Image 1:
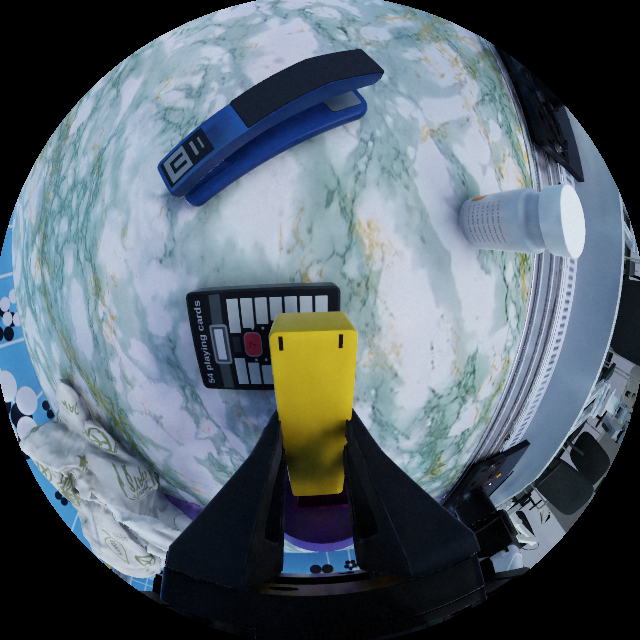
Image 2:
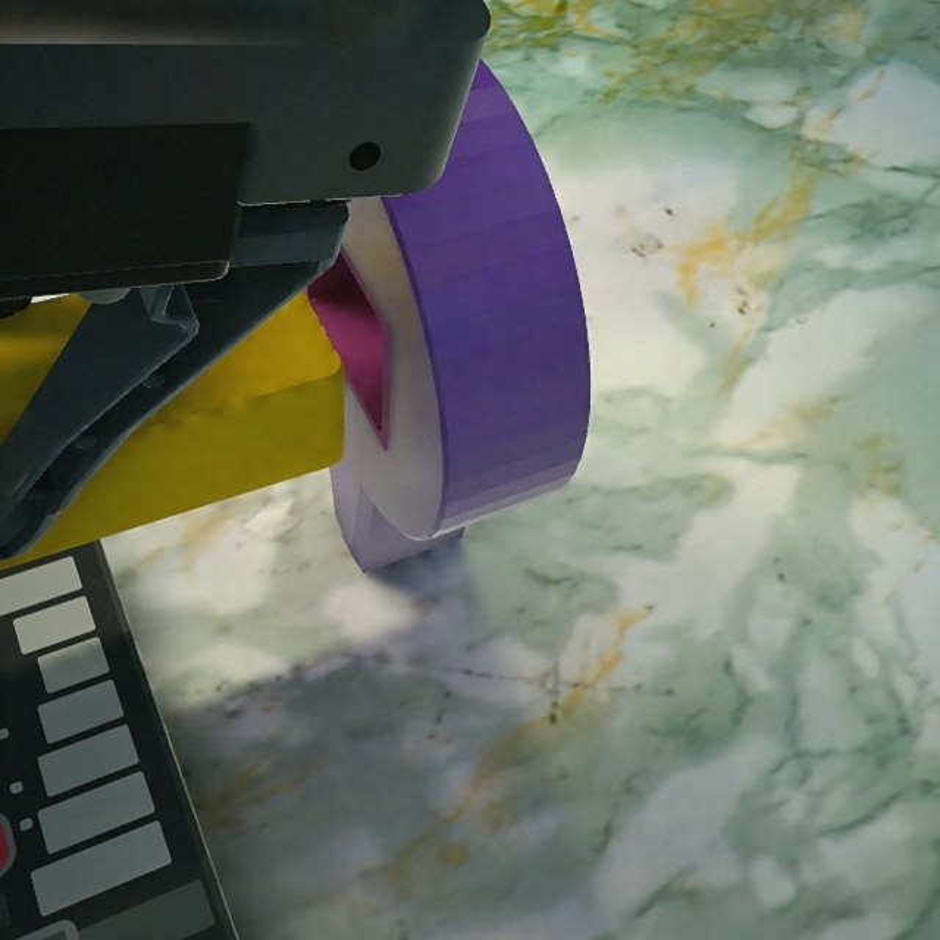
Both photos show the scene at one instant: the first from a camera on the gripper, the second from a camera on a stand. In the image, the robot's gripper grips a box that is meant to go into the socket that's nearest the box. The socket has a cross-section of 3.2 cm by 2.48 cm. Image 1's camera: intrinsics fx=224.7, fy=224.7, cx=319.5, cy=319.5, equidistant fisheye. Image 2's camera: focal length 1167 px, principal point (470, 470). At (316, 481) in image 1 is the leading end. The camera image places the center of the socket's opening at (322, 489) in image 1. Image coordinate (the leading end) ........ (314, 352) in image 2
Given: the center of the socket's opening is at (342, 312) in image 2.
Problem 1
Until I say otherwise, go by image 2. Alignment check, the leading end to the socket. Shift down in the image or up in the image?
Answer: up

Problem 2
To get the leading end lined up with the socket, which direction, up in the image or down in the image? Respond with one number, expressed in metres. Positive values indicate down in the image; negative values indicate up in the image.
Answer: -0.0048

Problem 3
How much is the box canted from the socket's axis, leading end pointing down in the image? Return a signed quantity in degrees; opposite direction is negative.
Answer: +1

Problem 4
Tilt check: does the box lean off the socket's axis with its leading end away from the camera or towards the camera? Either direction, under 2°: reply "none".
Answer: none

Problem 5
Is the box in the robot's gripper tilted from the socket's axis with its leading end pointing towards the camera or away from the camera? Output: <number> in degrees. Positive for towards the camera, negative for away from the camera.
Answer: -1

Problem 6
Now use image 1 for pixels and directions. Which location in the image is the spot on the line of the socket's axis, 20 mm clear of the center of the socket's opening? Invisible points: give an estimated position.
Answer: (322, 473)

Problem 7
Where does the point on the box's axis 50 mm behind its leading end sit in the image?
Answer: (314, 428)

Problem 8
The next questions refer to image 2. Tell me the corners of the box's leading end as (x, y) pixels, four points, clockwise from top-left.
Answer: (279, 239), (349, 369), (349, 464), (285, 338)

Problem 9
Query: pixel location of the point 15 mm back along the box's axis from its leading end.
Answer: (220, 378)

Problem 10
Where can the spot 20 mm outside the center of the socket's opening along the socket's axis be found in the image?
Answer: (218, 347)

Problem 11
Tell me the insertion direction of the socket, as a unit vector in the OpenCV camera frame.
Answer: [0.90, -0.31, 0.31]

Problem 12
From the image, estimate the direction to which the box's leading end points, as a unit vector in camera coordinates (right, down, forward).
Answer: [0.90, -0.29, 0.32]

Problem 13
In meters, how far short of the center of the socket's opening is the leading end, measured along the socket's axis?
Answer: 0.0061 m

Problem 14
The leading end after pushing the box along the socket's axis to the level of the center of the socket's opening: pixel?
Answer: (351, 341)

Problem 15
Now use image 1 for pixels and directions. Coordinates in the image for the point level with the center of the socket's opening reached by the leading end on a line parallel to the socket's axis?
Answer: (316, 486)

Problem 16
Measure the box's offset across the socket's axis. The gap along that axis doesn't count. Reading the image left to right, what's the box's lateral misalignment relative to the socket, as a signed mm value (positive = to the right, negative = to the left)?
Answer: -3.7 mm

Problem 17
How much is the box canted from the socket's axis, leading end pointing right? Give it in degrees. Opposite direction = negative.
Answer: 0

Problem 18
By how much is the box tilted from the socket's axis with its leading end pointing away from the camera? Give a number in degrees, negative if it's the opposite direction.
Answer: +1
